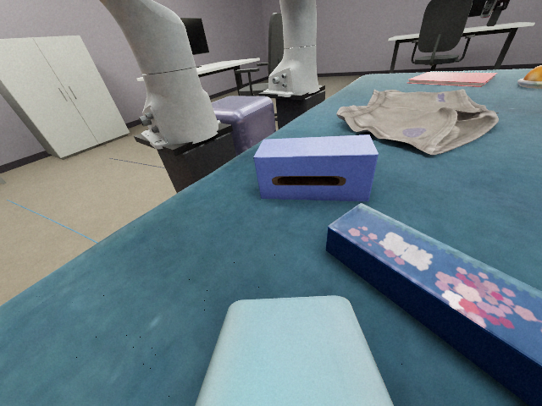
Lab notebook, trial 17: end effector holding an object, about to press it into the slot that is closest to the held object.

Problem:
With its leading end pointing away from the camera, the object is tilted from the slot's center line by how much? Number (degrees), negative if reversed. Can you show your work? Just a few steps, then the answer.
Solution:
If it were straight, the object would be seen about 63° from end-on
It's seen about 39° from end-on
Its back end leans 63 - 39 = 24° towards the camera, so its leading end points away from the camera
Answer: 24
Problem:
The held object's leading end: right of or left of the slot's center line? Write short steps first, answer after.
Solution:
Leading end at [287, 300], slot at [307, 180]
Gap along the axis ≈ 163.1 mm
Pushed straight in, it lands at [304, 170]
Its miss has a component of 4.1 px left
Scale that way ≈ 0.82 px/mm
Offset = 4.1 / 0.82 = 5.0 mm
Answer: Left
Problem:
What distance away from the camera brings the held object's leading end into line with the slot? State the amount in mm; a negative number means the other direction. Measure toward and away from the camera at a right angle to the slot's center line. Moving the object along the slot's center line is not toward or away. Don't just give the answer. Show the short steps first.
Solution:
Leading end at [287, 300], slot at [307, 180]
Gap along the axis ≈ 163.1 mm
Pushed straight in, it lands at [304, 170]
Its miss has a component of 9.9 px towards the camera
Scale that way ≈ 0.7 px/mm
Offset = 9.9 / 0.7 = 14.1 mm
Answer: 14.1
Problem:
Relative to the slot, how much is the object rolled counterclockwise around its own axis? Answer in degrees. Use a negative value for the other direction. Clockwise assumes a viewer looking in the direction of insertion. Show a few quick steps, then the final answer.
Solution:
Across its leading end, its midline runs from [234, 302] to [341, 297]
Matched to the slot, that would run from [234, 301] to [341, 298]
So it's rolled about 2° counterclockwise
Answer: 2
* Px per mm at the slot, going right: 0.8
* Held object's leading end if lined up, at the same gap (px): [293, 312]
